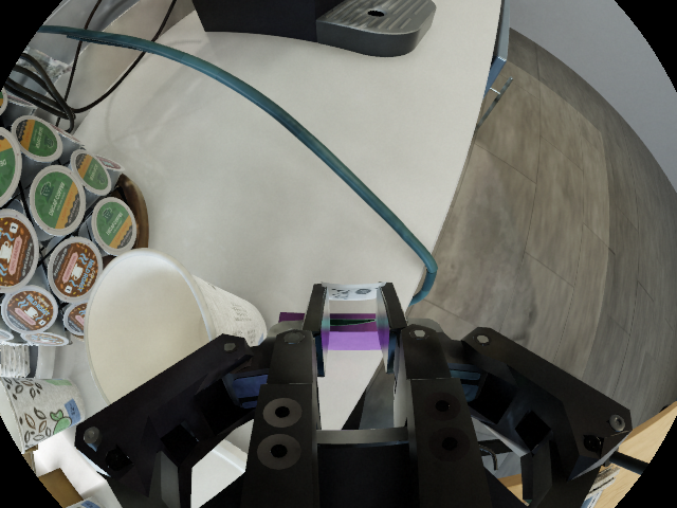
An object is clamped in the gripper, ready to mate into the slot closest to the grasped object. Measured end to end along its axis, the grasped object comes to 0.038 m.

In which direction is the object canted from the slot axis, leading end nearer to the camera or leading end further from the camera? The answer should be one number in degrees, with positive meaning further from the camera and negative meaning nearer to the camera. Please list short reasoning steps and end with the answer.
Leading end at (350, 299)
30 mm back along its center line: (353, 287)
If it were straight, that would be at (351, 262)
The difference has a component of 21.4 px nearer to the camera
At about 1.75 px/mm, that's 21.4 / 1.75 = 12.2 mm
Its tail end leans asin(12.2 / 30) = 24° that way, so its leading end points further from the camera
Answer: 24
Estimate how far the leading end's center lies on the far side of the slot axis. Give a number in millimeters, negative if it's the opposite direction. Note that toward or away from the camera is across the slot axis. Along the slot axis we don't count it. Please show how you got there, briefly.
Leading end at (350, 299), slot at (348, 322)
Gap along the axis ≈ 4.2 mm
Pushed straight in, it lands at (350, 303)
Its miss has a component of 18.7 px further from the camera
Scale that way ≈ 1.57 px/mm
Offset = 18.7 / 1.57 = 11.9 mm
Answer: 11.9
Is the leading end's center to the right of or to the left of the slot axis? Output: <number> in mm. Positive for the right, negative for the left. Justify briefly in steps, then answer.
Leading end at (350, 299), slot at (348, 322)
Gap along the axis ≈ 4.2 mm
Pushed straight in, it lands at (350, 303)
Its miss has a component of 1.3 px to the right
Scale that way ≈ 1.85 px/mm
Offset = 1.3 / 1.85 = 0.7 mm
Answer: 0.7
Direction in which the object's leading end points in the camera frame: [0.01, 0.34, 0.94]
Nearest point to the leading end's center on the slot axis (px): (348, 318)
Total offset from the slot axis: 11.9 mm
